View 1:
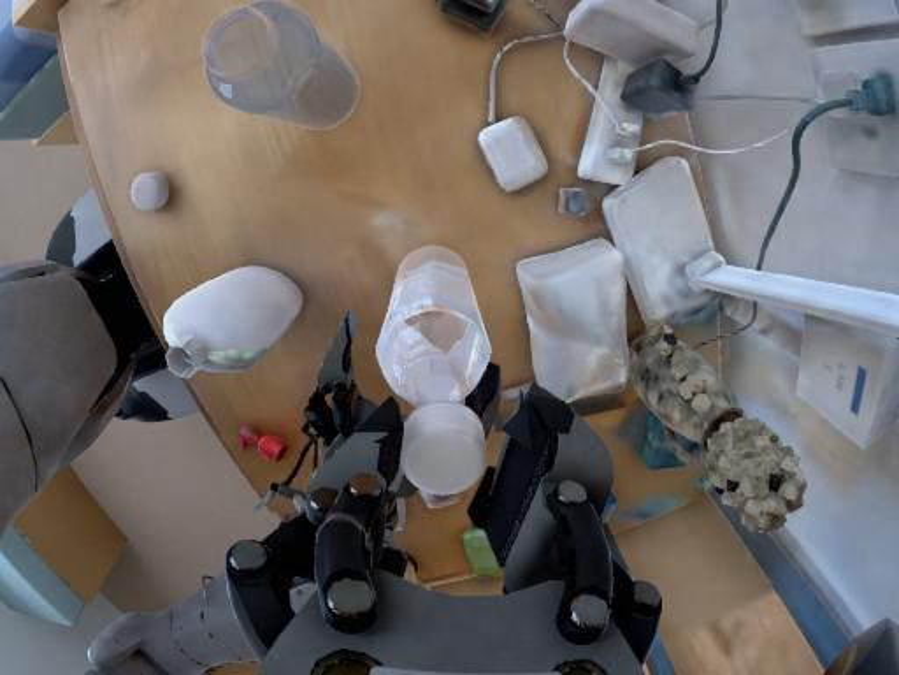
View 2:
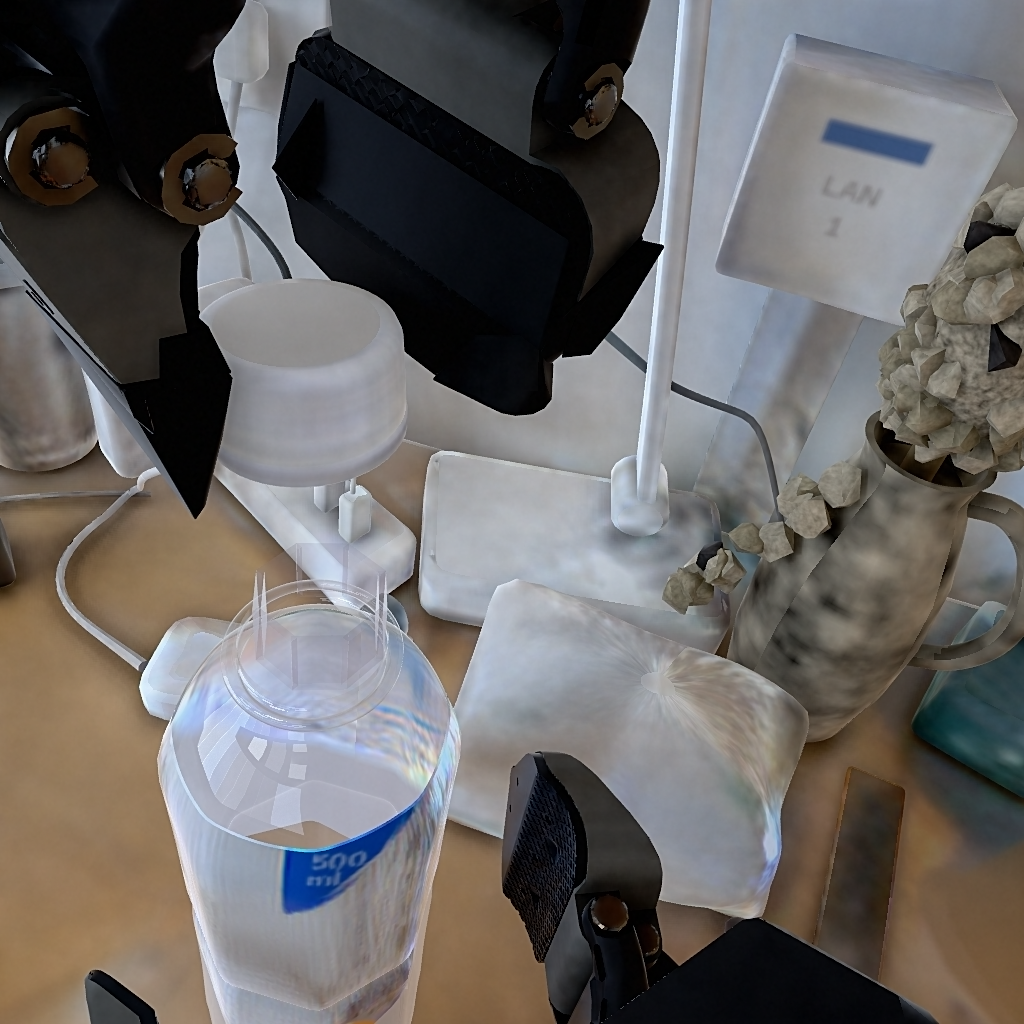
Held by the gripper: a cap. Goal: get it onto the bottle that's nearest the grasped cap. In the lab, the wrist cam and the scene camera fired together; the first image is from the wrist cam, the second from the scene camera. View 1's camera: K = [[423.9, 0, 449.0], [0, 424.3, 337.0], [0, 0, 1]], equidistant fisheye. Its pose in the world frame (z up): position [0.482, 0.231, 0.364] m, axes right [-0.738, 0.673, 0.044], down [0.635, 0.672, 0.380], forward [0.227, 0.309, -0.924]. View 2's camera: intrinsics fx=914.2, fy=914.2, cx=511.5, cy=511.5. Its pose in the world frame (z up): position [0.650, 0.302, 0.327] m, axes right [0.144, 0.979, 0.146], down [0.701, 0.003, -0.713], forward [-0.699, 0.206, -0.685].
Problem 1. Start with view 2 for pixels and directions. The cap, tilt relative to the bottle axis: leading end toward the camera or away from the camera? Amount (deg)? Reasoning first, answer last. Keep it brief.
Leading end at (307, 424)
10 mm back along its center line: (301, 368)
If it were straight, that would be at (307, 370)
The difference has a component of 2.1 px away from the camera
At about 4.14 px/mm, that's 2.1 / 4.14 = 0.5 mm
Its back end leans asin(0.5 / 10) = 3° that way, so its leading end points toward the camera
Answer: 3° toward
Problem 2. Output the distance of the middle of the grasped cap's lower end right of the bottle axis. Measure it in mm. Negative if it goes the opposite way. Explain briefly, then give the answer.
Leading end at (307, 424), bottle at (321, 590)
Gap along the axis ≈ 35.3 mm
Pushed straight on, it lands at (309, 580)
Its miss has a component of 12.4 px left
Scale that way ≈ 5.81 px/mm
Offset = 12.4 / 5.81 = 2.1 mm
Answer: -2.1
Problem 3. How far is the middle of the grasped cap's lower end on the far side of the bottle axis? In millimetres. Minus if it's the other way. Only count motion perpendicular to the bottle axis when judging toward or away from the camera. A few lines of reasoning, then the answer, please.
View 2: leading end at (307, 424), bottle at (321, 590)
View 1: leading end at (442, 436), bottle at (439, 395)
Let g be the gap along the axis, d the offset away from view 2's camera, and s the offset to the right in view 2
s ≈ -2.1 mm
In view 2 it looks 24.8 mm out along the axis: 0.65 g + 0.76 d + 0.01 s = 24.8
In view 1 it looks 15.0 mm out along the axis: 0.5 g - 0.57 d + 0.65 s = 15.0
Solving: g = 35.4 mm, d = 2.4 mm
Answer: 2.4
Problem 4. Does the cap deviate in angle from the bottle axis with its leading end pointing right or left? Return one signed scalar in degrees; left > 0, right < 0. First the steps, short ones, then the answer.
Leading end at (307, 424)
10 mm back along its center line: (301, 368)
If it were straight, that would be at (307, 370)
The difference has a component of 5.3 px left
At about 7.18 px/mm, that's 5.3 / 7.18 = 0.7 mm
Its back end leans asin(0.7 / 10) = 4° that way, so its leading end points right
Answer: -4
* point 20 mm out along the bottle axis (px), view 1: (441, 420)
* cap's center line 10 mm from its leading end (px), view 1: (443, 451)
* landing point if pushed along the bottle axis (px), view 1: (440, 389)
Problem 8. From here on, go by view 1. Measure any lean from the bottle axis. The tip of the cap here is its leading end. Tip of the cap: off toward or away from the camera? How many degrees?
Away, 5°
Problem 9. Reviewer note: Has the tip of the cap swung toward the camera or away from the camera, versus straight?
The tip has swung 5° away from the camera.
